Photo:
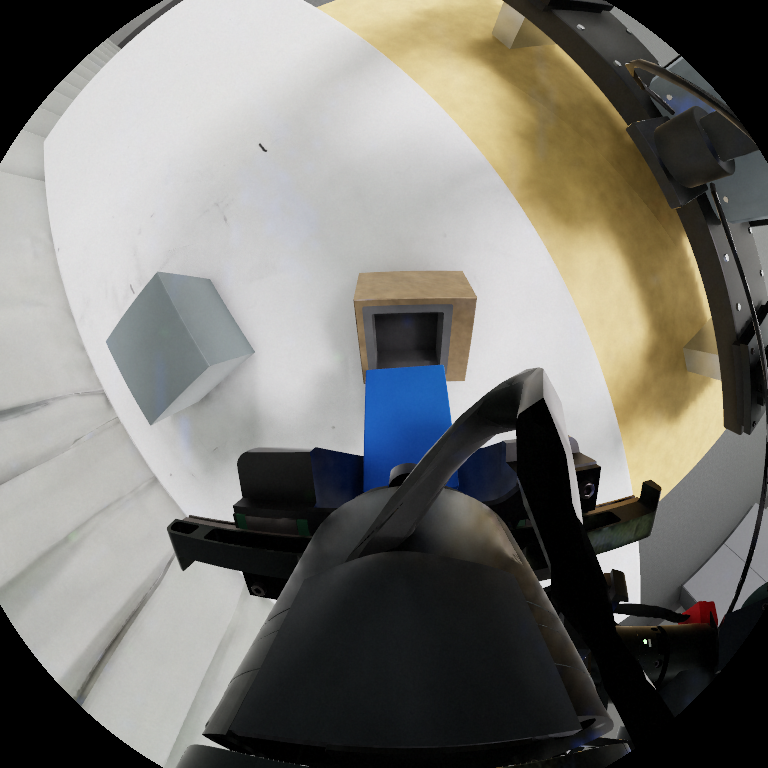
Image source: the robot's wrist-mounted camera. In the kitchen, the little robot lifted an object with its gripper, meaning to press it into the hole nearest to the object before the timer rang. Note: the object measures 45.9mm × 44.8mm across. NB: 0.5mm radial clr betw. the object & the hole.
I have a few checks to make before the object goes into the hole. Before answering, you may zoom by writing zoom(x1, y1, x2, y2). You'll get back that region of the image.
zoom(310, 260, 520, 470)
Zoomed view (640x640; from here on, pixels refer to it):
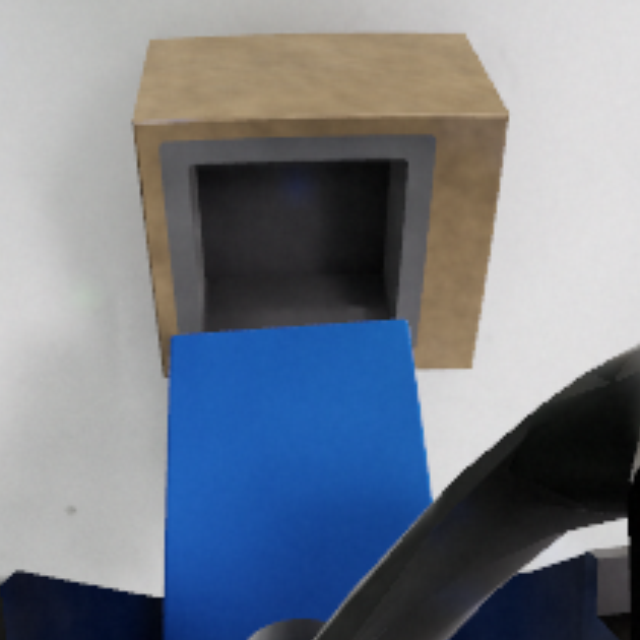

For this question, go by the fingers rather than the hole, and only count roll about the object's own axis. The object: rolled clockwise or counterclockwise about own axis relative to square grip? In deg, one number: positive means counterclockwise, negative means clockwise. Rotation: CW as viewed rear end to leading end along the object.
1

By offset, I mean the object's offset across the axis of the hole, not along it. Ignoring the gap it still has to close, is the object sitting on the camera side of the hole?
No

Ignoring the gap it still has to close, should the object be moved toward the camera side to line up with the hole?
Yes

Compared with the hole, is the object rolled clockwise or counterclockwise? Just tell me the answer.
counterclockwise

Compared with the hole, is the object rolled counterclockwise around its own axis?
yes

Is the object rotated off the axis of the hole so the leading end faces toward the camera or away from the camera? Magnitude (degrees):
toward, 14 degrees

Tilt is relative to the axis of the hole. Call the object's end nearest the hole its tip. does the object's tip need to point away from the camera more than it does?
yes

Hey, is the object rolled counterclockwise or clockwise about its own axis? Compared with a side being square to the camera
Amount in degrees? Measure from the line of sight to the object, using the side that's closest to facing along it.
counterclockwise, 1 degree

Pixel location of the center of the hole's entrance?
[299, 253]

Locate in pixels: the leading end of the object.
[294, 391]

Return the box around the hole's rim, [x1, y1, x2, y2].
[187, 159, 408, 337]

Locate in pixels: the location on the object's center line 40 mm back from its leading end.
[304, 573]

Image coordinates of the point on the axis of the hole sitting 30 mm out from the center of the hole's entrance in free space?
[307, 341]

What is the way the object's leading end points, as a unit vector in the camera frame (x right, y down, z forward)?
[-0.01, -0.83, 0.55]

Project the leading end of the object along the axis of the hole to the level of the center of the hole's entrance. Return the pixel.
[288, 303]

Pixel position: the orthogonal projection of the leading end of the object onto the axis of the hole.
[306, 339]
